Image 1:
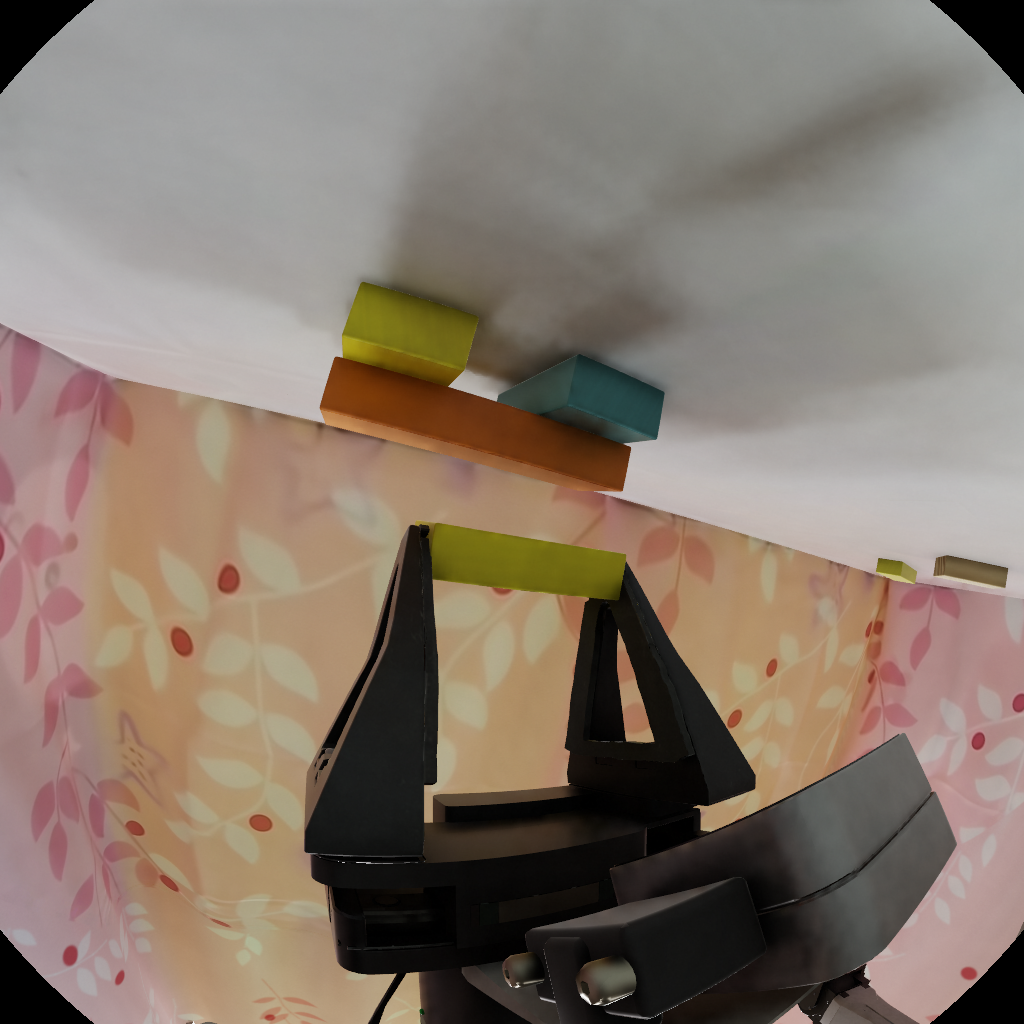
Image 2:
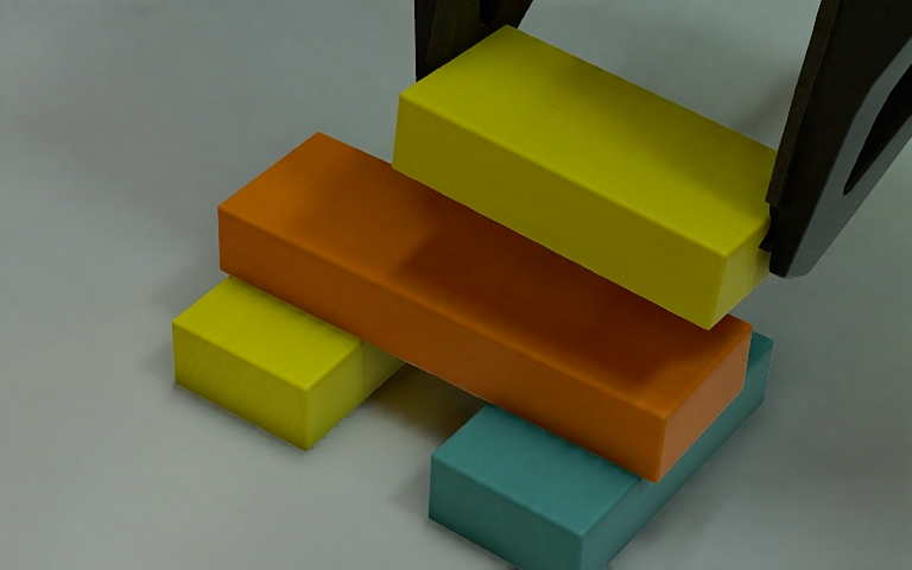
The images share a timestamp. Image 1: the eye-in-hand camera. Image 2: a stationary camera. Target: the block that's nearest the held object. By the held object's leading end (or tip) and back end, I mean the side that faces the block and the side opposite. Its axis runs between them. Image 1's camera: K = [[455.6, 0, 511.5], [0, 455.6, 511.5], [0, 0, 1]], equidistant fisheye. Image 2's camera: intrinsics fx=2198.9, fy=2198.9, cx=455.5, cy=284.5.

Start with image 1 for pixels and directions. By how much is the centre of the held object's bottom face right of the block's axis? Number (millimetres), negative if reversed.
19

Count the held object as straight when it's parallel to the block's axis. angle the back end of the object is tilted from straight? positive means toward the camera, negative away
+2°

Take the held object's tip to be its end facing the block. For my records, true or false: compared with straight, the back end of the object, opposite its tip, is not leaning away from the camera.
True

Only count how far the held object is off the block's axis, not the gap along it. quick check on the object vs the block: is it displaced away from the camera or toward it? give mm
away from the camera, 5 mm

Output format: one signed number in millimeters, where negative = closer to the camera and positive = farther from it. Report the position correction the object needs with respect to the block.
-5

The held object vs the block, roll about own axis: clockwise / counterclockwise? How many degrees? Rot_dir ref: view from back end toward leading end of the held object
1 degree clockwise
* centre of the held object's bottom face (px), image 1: [520, 537]
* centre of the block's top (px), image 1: [471, 456]
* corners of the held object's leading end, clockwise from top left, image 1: [415, 519], [435, 522], [627, 554], [578, 547]
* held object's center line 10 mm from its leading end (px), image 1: [514, 569]
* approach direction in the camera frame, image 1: [0.22, -0.97, 0.03]
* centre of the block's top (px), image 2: [478, 263]
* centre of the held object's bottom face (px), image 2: [595, 206]
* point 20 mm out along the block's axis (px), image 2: [484, 165]
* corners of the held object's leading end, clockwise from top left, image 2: [389, 168], [495, 95], [803, 245], [708, 333]
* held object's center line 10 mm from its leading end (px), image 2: [604, 154]
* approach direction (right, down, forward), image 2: [-0.04, 0.78, 0.63]
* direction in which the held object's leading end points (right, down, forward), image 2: [-0.11, 0.78, 0.61]
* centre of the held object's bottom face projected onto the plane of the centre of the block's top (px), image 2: [585, 304]
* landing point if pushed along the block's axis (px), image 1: [534, 472]

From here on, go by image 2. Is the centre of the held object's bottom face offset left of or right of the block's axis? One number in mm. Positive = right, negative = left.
18

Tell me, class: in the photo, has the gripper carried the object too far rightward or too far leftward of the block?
It has carried it too far rightward.

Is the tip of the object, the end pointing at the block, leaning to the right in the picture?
No

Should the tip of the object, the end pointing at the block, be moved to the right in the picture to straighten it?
Yes
